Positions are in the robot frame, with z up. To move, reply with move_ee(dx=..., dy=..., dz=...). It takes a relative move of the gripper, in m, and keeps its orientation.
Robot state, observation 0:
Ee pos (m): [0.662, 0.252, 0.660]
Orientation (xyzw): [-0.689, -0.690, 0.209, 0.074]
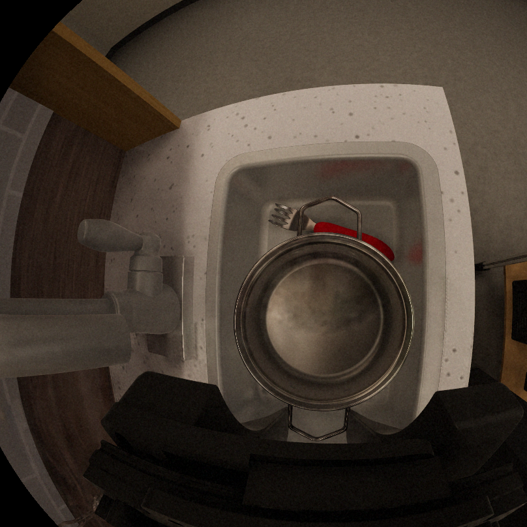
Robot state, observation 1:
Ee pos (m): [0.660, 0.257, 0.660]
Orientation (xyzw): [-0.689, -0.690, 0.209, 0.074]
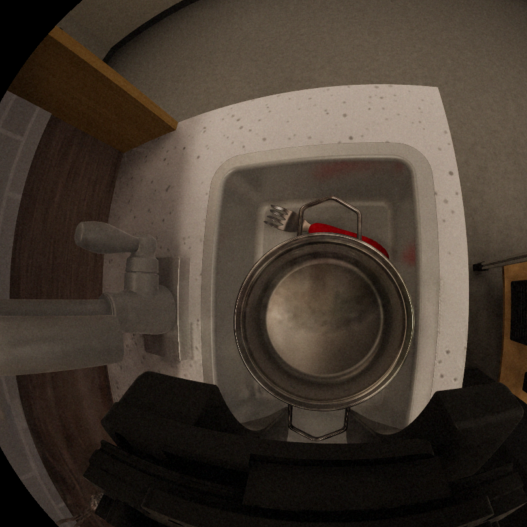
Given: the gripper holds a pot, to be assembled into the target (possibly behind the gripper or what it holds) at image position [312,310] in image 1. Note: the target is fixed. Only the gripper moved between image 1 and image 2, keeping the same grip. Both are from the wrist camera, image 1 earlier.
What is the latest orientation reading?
[-0.689, -0.690, 0.209, 0.074]
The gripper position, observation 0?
[0.662, 0.252, 0.660]
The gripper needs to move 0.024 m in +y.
move_ee(dx=0.000, dy=0.024, dz=0.000)
